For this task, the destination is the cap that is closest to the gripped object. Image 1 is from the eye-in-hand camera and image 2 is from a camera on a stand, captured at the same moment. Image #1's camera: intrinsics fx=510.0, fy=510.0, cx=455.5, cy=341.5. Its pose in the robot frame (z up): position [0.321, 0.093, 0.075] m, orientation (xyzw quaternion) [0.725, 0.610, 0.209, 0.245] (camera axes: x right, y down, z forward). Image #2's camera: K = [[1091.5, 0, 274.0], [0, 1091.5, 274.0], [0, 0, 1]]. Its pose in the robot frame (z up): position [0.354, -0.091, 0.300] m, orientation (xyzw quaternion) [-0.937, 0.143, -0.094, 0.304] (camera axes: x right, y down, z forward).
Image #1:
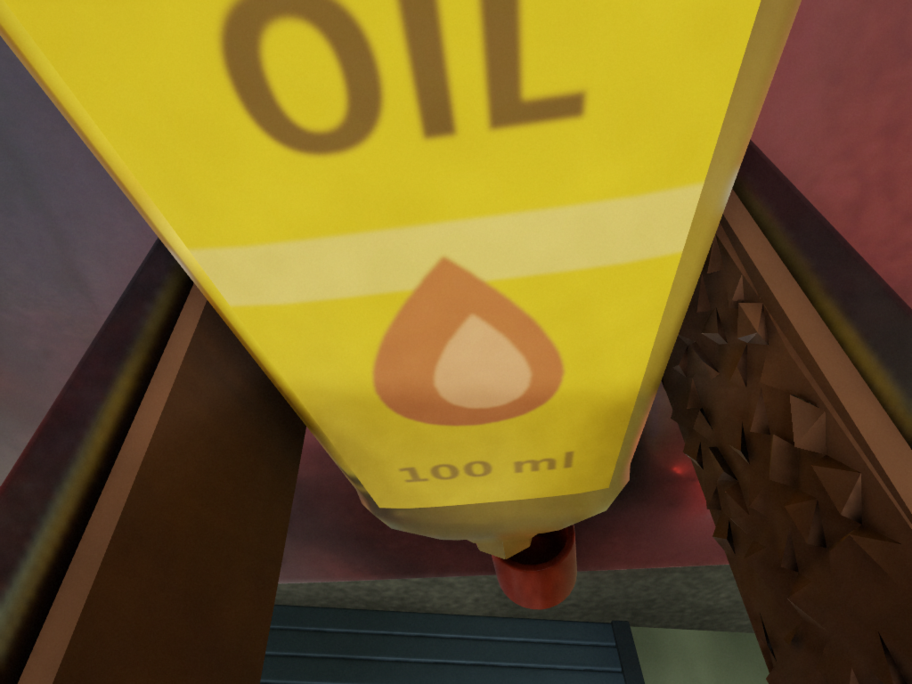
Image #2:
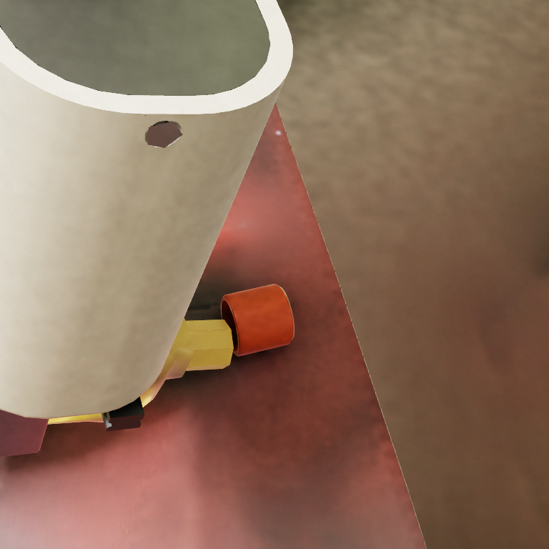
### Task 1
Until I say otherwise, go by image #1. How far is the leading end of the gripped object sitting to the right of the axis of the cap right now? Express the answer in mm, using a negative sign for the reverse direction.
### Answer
-6.1
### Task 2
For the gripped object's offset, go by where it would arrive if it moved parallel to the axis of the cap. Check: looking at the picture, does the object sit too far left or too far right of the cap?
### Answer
Too far left
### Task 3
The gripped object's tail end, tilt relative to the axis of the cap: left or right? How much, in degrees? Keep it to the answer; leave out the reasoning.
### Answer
Right, 1.2°
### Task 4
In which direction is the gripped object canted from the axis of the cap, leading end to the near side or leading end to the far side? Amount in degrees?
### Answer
Far side, 15.9°
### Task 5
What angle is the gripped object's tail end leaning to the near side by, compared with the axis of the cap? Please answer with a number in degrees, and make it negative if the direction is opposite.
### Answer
+15.9
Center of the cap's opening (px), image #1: x=530, y=529
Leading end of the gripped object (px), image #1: x=502, y=523
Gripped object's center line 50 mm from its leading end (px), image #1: x=484, y=421
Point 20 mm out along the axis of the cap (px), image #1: x=522, y=476
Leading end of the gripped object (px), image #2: x=223, y=344
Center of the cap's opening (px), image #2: x=229, y=326
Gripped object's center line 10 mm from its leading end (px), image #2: x=194, y=345
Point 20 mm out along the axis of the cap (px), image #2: x=169, y=340
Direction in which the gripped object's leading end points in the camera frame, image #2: [0.89, -0.01, 0.45]
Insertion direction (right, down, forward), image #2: [0.94, -0.21, 0.26]
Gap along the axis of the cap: 4.1 mm
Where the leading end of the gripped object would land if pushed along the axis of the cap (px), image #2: x=235, y=341
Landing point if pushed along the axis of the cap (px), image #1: x=504, y=532
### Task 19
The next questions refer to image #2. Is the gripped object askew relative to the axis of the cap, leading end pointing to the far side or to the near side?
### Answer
Far side
